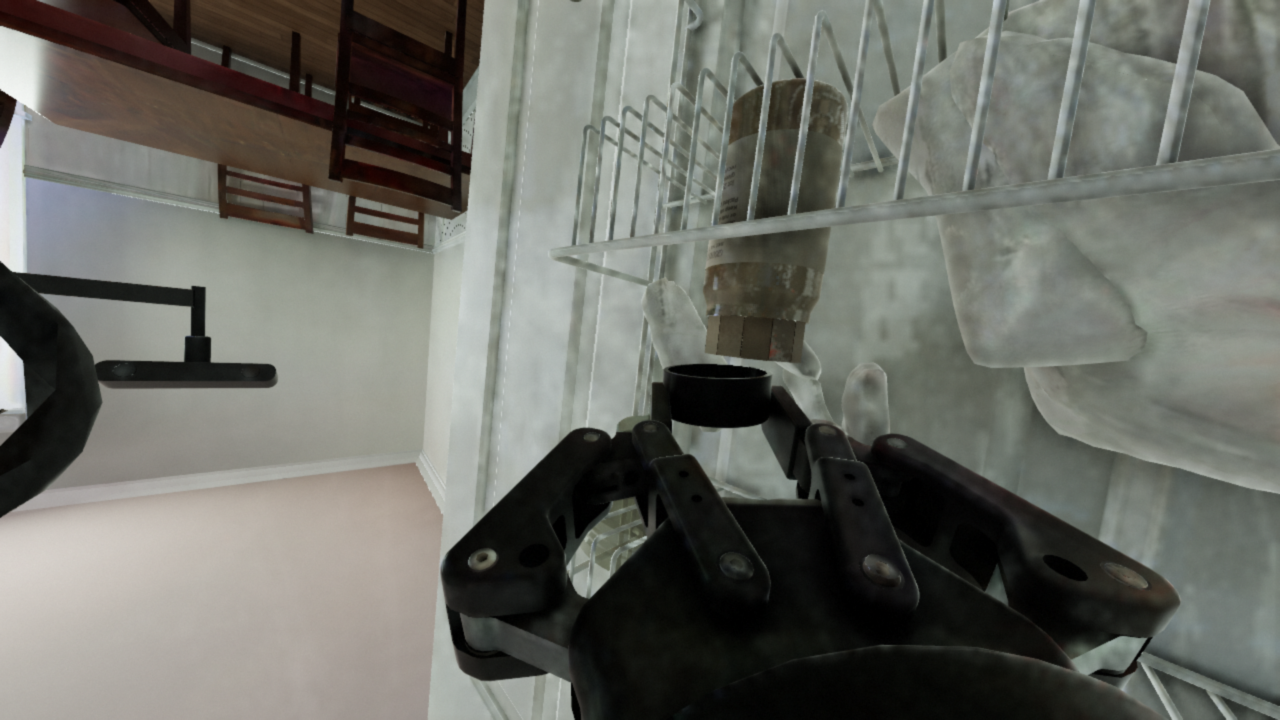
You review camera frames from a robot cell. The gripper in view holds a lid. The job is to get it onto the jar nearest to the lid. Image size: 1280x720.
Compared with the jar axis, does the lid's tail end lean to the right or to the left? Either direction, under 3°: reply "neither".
right
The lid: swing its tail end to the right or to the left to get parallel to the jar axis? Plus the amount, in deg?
4.4° left
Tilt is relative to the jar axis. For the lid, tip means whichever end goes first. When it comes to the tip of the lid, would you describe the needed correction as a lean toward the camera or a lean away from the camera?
Away
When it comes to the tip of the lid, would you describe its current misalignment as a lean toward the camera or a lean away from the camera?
Toward
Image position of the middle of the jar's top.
[750, 357]
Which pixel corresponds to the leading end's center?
[716, 370]
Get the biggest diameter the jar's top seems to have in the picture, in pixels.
95
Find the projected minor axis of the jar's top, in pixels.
4
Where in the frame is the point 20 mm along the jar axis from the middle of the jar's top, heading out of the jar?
[744, 404]
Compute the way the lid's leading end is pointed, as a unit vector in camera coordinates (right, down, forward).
[0.01, -0.99, -0.12]
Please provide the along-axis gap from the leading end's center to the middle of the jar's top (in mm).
7
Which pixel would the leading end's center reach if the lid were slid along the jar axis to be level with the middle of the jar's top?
[718, 354]
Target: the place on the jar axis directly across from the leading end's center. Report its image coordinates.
[748, 373]
